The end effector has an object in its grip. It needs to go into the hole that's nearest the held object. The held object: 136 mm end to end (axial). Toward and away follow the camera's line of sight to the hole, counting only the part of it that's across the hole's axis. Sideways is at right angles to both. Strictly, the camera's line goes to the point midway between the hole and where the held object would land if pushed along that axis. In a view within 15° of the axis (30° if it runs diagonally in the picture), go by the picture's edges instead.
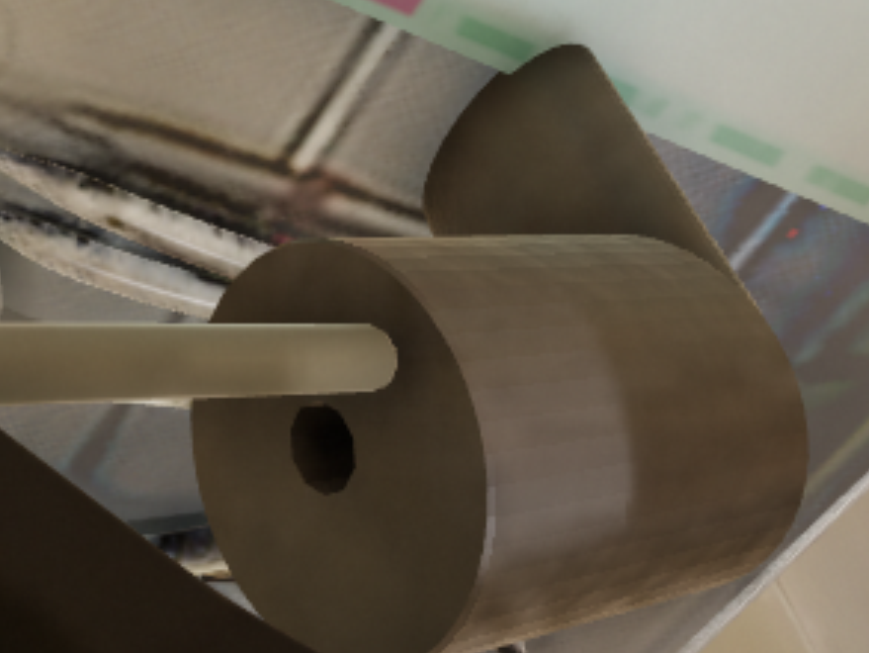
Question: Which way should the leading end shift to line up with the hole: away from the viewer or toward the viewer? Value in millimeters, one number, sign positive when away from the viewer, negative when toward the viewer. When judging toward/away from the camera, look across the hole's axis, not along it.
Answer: +10.1
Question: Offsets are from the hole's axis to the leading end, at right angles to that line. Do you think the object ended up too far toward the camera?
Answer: Yes
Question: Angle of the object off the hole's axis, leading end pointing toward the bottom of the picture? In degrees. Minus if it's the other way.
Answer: +2.7
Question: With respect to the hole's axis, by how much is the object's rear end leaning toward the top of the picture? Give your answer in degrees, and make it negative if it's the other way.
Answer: +2.7
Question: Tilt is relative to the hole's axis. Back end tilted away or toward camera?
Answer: away
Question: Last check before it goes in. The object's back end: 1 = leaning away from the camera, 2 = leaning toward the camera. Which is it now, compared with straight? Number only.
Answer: 1
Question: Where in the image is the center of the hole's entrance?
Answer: (322, 447)
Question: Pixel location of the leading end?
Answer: (377, 357)
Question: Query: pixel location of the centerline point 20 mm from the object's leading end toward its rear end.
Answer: (193, 360)
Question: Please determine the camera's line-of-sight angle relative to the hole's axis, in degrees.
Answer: 44.7
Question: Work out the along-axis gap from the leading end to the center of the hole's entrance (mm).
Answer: 1.9
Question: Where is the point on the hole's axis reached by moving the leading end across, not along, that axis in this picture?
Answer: (307, 449)
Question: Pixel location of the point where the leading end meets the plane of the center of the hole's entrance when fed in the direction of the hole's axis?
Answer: (392, 356)
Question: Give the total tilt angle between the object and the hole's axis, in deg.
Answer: 3.4
